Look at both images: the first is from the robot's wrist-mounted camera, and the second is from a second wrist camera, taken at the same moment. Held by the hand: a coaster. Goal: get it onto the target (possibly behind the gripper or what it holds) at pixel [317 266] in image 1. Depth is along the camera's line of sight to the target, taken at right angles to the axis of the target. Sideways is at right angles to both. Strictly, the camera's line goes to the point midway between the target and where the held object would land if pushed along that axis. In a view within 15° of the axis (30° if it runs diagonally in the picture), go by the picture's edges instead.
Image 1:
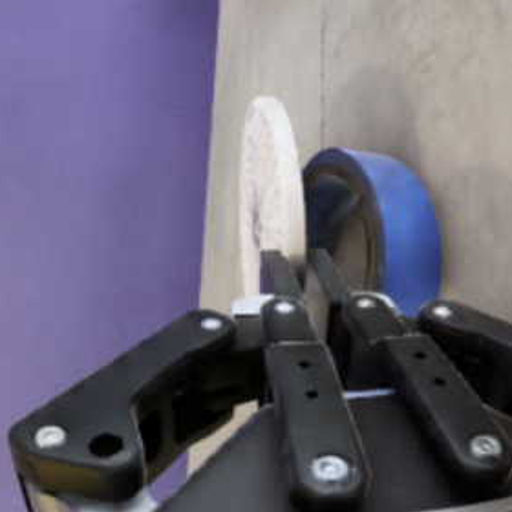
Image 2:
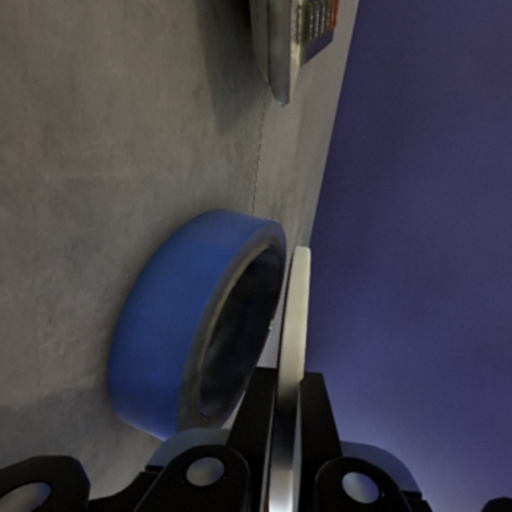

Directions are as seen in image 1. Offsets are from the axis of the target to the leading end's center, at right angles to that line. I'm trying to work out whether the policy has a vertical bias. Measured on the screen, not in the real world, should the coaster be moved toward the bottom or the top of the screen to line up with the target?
Bottom

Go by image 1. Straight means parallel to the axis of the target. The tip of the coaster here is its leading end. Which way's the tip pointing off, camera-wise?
Toward the camera.

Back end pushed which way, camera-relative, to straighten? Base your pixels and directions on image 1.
Toward the camera.

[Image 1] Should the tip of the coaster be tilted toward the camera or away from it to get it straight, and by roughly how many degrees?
Away from the camera, 12°

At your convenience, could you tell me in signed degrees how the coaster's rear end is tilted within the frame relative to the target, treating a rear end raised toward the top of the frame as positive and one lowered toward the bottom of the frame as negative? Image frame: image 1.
-8°

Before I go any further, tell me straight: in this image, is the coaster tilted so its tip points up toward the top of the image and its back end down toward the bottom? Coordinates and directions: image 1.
Yes

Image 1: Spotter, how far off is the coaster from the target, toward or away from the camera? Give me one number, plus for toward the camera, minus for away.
-4.3 mm
